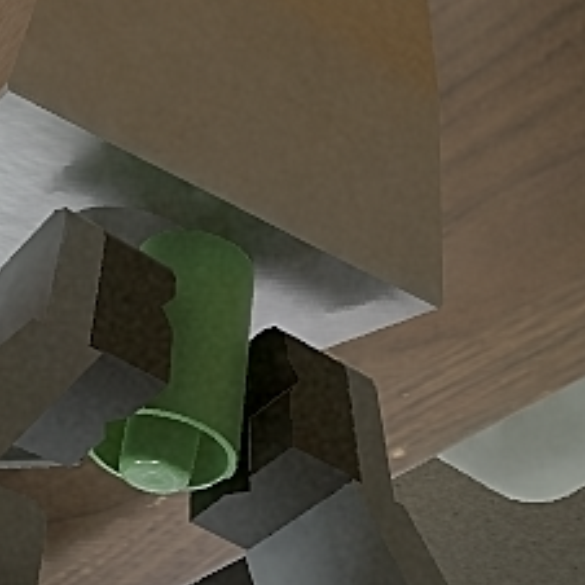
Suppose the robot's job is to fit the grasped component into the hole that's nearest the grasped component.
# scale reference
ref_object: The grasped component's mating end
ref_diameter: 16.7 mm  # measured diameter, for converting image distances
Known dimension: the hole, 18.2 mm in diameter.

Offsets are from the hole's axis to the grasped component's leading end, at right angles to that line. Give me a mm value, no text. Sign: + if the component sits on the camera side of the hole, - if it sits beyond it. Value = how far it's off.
1.7
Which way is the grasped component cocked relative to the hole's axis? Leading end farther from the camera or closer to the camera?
farther
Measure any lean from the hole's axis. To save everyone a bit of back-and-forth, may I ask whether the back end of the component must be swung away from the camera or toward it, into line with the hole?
Away
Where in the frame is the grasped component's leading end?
(195, 268)
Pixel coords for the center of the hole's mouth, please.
(130, 242)
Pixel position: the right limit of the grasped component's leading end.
(254, 281)
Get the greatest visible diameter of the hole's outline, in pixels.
139 px
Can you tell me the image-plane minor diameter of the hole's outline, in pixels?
64 px
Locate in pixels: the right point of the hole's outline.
(198, 255)
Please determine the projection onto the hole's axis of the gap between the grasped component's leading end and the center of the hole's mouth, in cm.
0.27 cm
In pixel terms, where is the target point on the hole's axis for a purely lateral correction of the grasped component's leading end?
(125, 261)
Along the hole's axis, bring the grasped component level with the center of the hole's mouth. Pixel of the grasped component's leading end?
(198, 249)
